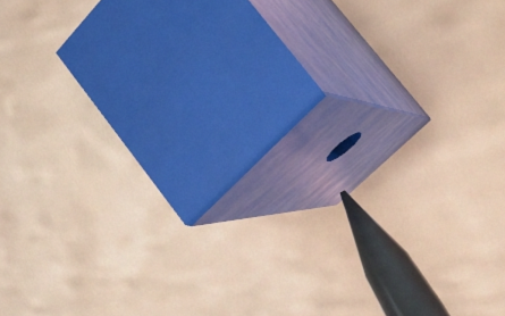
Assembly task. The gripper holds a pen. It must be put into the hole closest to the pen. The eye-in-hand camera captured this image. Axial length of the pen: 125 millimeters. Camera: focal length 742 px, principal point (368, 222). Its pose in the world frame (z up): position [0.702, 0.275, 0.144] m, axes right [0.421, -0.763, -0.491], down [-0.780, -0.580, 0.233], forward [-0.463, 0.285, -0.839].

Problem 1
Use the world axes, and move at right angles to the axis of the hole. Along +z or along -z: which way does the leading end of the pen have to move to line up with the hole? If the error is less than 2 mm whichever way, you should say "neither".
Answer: -z
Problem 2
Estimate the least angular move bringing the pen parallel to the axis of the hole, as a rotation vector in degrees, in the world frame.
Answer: [5, -1, 6]
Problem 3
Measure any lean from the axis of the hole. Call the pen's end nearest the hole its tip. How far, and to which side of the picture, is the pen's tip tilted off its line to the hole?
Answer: 7° to the right
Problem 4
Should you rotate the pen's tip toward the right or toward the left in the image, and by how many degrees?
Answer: Toward the left, 7°
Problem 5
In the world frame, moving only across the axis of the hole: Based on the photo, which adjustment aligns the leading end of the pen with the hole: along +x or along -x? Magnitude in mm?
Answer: 4 mm +x
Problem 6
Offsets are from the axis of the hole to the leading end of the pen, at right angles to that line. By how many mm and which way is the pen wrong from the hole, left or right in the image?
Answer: 5 mm left
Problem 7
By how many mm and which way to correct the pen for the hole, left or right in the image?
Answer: 5 mm right
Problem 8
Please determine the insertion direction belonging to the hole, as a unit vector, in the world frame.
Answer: [0.28, 0.96, 0.00]
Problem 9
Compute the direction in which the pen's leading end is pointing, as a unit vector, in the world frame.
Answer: [0.37, 0.93, -0.08]
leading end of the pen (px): (342, 191)
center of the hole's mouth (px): (343, 147)
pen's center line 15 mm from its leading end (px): (389, 270)
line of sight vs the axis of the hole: 76 degrees
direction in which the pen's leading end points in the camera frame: [-0.51, -0.85, 0.16]
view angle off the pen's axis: 78 degrees
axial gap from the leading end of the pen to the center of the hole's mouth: 6 mm
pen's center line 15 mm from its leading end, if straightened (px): (399, 263)
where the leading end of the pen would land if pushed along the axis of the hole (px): (320, 164)
